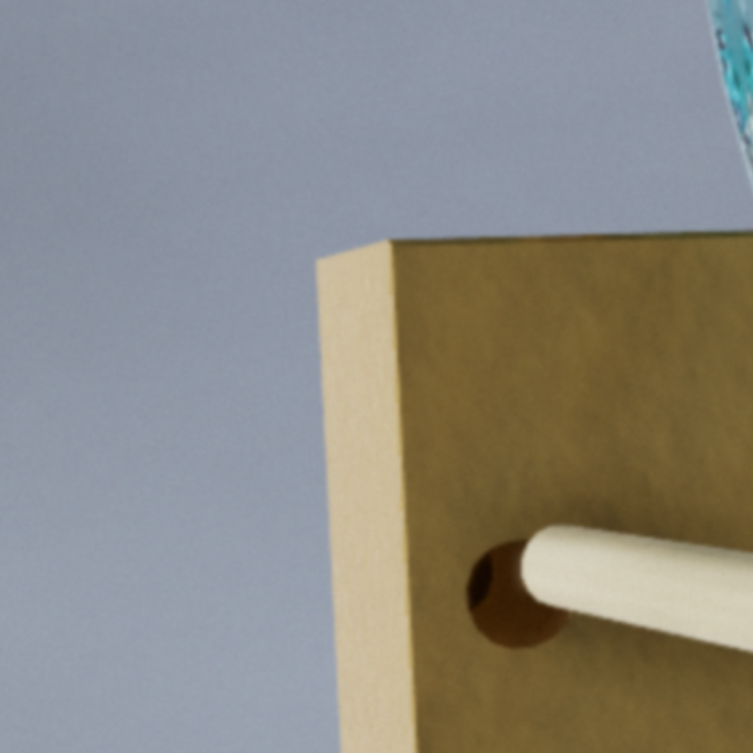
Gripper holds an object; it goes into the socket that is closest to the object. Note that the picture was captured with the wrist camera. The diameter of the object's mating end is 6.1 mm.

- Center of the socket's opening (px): (520, 594)
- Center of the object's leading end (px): (553, 564)
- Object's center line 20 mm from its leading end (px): (671, 586)
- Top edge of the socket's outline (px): (520, 538)
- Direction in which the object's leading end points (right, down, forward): [-0.50, -0.07, 0.86]
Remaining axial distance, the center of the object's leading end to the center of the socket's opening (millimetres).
Unclear from nearly end-on: about 0 to 19 mm. A look from the side would settle it.
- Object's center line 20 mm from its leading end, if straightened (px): (616, 580)
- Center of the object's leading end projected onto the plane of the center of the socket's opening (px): (526, 557)
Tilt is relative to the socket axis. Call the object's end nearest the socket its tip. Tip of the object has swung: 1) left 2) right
1
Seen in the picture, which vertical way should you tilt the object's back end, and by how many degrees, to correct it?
Up, 2°
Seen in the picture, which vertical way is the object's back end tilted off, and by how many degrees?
Down, 2°
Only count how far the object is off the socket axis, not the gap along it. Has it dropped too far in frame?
No
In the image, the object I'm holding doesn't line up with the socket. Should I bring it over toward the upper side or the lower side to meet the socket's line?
lower
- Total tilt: 11 degrees
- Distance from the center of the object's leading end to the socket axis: 2.9 mm
